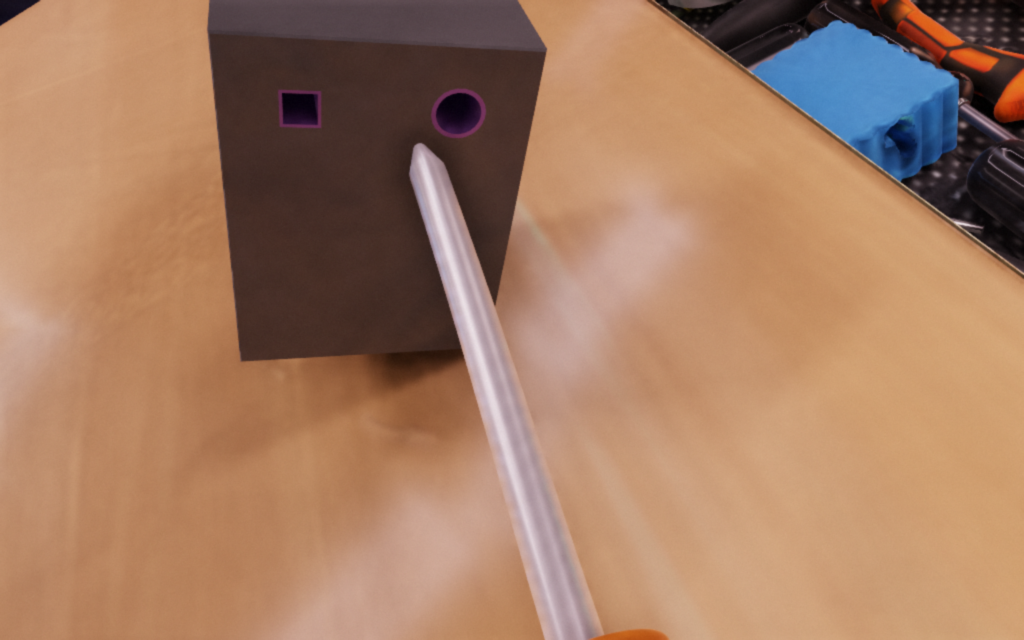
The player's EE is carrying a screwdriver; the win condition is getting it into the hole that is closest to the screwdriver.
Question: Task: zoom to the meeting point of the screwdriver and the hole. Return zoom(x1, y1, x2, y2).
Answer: zoom(230, 0, 560, 330)
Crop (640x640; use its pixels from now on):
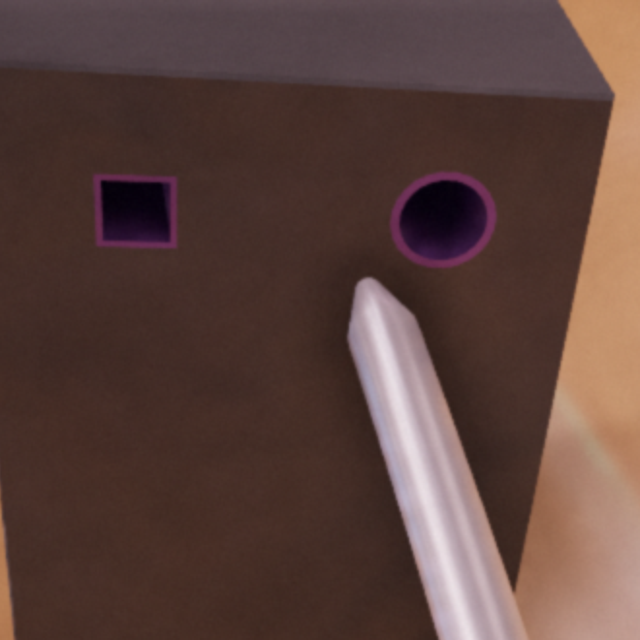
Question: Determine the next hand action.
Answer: Swing the screwdriver's tail end 8° to the near side, pivoting on its leading end. Move the screwdriver 0.61 cm right and 0.37 cm to the far side. Then push it straight in.
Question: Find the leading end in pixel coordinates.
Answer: (367, 287)
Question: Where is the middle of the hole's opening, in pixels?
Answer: (443, 221)
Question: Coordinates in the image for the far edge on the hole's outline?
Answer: (455, 258)
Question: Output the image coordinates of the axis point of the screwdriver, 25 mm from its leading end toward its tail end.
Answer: (465, 586)
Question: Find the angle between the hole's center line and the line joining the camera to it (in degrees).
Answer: 31°
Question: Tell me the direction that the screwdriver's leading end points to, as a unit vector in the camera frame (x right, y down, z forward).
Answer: [-0.28, -0.76, 0.58]
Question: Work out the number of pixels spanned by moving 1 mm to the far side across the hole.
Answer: 12.8
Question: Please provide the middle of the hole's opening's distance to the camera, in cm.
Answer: 10.9 cm
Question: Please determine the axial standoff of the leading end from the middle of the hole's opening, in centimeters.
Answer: 1.07 cm
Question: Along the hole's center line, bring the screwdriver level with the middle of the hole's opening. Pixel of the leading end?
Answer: (342, 203)
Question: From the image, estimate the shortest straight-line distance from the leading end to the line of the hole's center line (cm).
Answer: 0.72 cm
